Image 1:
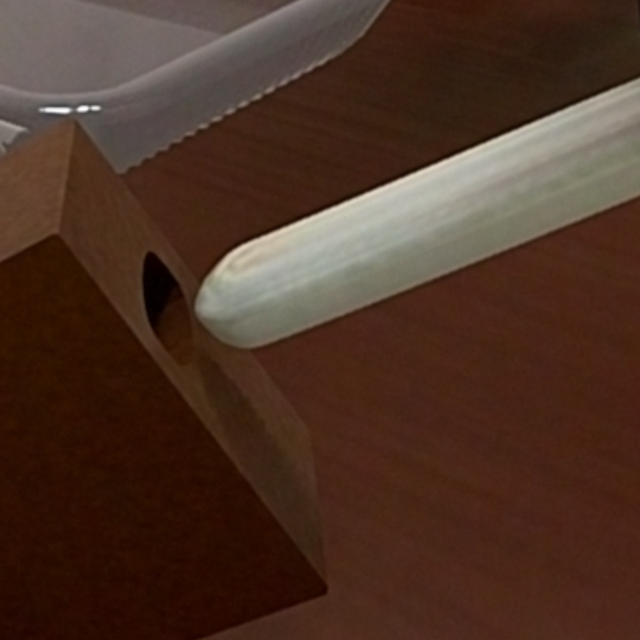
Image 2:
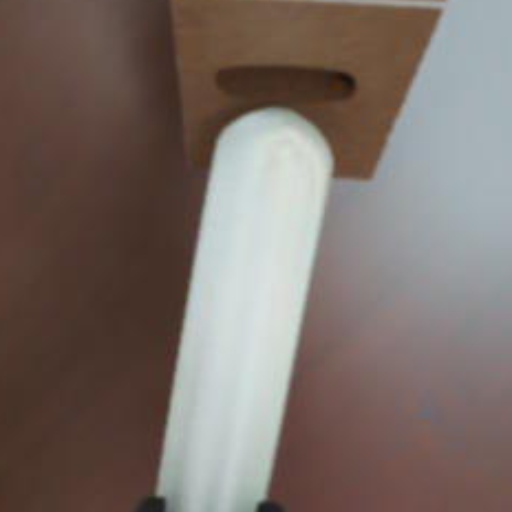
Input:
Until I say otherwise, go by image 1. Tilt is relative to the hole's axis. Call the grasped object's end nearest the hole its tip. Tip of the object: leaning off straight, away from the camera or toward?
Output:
Away

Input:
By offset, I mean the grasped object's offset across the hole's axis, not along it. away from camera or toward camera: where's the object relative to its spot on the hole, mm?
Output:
away from camera, 1.3 mm

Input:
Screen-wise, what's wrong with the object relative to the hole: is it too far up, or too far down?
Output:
It's too far down on the screen.

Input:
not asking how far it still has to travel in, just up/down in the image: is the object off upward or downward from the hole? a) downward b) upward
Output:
a

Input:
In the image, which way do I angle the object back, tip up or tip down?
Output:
Tip down
